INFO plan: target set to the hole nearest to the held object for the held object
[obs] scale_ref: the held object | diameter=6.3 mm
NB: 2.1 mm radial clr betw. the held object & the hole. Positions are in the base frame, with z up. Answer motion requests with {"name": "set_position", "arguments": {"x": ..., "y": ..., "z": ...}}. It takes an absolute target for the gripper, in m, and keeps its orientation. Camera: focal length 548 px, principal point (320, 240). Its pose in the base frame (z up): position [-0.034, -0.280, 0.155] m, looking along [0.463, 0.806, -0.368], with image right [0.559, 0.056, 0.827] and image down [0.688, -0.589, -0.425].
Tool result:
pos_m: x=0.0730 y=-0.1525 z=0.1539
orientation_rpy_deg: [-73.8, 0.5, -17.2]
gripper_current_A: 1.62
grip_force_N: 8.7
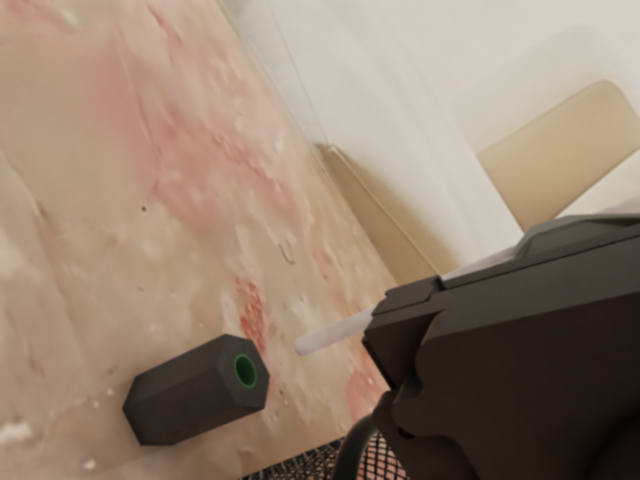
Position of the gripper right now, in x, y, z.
x=0.0730 y=-0.1525 z=0.1539
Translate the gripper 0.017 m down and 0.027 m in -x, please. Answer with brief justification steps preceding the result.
Now at x=0.0730 y=-0.1525 z=0.1539
Move by x=-0.0270 y=0.0000 z=-0.0170
x: 0.0730 - 0.0270 = 0.0460
y: -0.1525 + 0.0000 = -0.1525
z: 0.1539 - 0.0170 = 0.1369
=> {"name": "set_position", "arguments": {"x": 0.0460, "y": -0.1525, "z": 0.1369}}
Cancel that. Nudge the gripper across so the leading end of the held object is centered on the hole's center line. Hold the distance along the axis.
{"name": "set_position", "arguments": {"x": 0.0704, "y": -0.1553, "z": 0.1539}}
